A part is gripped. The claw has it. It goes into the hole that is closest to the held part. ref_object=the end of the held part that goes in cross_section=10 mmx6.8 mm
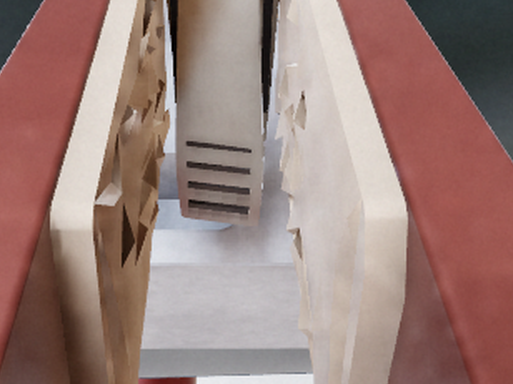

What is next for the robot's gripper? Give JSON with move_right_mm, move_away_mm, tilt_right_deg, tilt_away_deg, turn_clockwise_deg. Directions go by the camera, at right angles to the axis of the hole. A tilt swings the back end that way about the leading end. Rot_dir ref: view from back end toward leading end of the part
{"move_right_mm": -5.3, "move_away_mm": 8.2, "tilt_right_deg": -1, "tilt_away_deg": -12, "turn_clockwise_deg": -8}
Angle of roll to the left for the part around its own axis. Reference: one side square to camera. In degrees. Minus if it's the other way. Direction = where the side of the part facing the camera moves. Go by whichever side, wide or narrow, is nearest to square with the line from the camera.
8
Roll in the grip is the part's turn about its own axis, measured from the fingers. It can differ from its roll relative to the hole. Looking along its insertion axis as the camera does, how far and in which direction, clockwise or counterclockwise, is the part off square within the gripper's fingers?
It's 9° clockwise off square in the fingers.
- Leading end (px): (222, 207)
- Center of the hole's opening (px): (182, 189)
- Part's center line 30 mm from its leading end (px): (222, 19)
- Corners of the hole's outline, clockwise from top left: (132, 152), (233, 152), (235, 229), (126, 230)
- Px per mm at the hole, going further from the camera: 6.4
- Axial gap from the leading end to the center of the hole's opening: 10.9 mm
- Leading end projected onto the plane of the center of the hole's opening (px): (223, 242)
